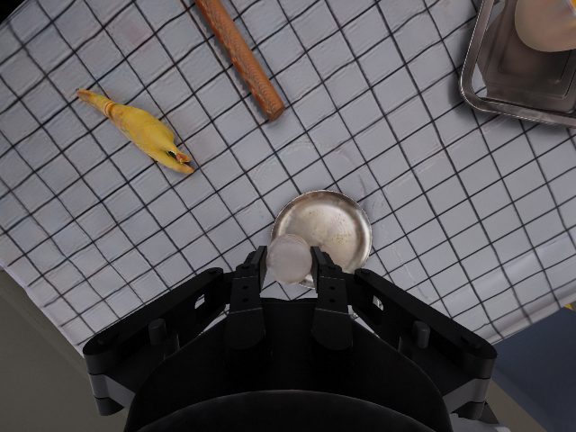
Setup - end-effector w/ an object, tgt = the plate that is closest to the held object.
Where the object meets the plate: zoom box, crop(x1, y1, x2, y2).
crop(120, 50, 420, 350)
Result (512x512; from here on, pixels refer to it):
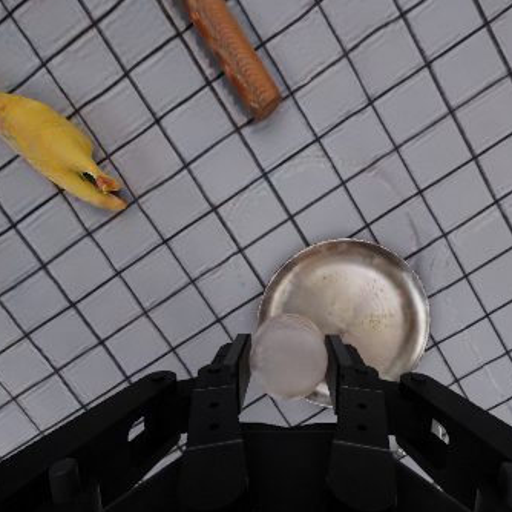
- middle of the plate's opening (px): [344, 326]
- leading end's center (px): [288, 348]
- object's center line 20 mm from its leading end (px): [288, 365]
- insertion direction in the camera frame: [0.01, -0.15, 0.99]
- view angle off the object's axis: 23 deg
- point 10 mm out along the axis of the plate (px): [347, 330]
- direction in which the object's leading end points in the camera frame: [0.01, -0.19, 0.98]
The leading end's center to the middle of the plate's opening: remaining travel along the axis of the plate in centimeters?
Unclear from this far: about 6.40 to 8.90 cm. A closer look would settle it.
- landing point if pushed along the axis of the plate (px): [288, 312]
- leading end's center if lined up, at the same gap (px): [371, 369]
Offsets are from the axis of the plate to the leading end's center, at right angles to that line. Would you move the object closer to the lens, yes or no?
No
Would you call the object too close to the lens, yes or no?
Yes
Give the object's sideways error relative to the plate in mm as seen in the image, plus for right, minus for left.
-38.3 mm
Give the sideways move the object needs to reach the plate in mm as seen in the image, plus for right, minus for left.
+38.3 mm
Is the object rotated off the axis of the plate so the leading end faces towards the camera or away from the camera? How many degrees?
towards, 2 deg
